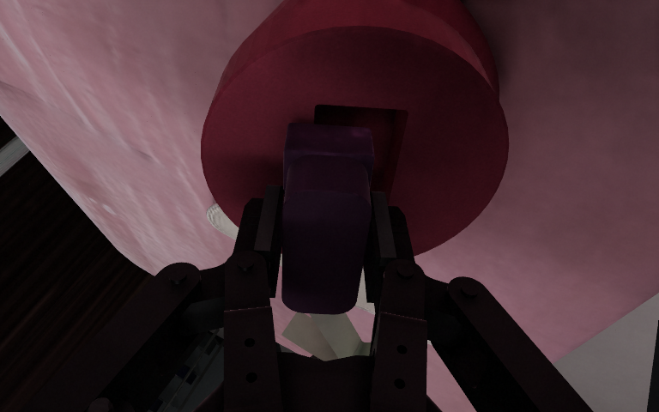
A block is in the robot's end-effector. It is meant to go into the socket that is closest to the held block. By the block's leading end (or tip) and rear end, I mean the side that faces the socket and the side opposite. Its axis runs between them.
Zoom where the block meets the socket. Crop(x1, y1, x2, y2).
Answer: crop(220, 30, 500, 310)
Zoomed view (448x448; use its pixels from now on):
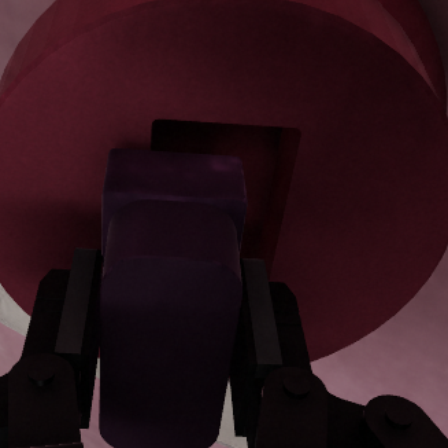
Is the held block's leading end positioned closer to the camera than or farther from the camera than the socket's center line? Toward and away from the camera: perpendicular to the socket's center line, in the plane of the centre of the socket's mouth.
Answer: farther
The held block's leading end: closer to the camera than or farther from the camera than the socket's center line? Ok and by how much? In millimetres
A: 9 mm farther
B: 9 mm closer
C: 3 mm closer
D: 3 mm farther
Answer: D
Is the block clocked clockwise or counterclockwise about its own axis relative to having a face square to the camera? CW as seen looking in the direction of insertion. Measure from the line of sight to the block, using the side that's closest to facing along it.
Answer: clockwise
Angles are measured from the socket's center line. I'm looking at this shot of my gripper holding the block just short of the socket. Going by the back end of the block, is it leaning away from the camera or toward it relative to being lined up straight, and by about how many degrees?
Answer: Toward the camera, 6°
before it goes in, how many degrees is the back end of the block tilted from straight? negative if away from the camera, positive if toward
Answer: +6°
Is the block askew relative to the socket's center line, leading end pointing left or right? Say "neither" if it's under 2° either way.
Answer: neither
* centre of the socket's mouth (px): [212, 232]
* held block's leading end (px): [167, 260]
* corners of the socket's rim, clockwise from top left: [151, 118], [302, 128], [260, 321], [141, 314]
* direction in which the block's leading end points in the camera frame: [0.00, -0.62, 0.78]
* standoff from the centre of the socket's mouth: 7 mm
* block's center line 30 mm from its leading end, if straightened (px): [164, 349]
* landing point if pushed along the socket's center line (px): [167, 242]
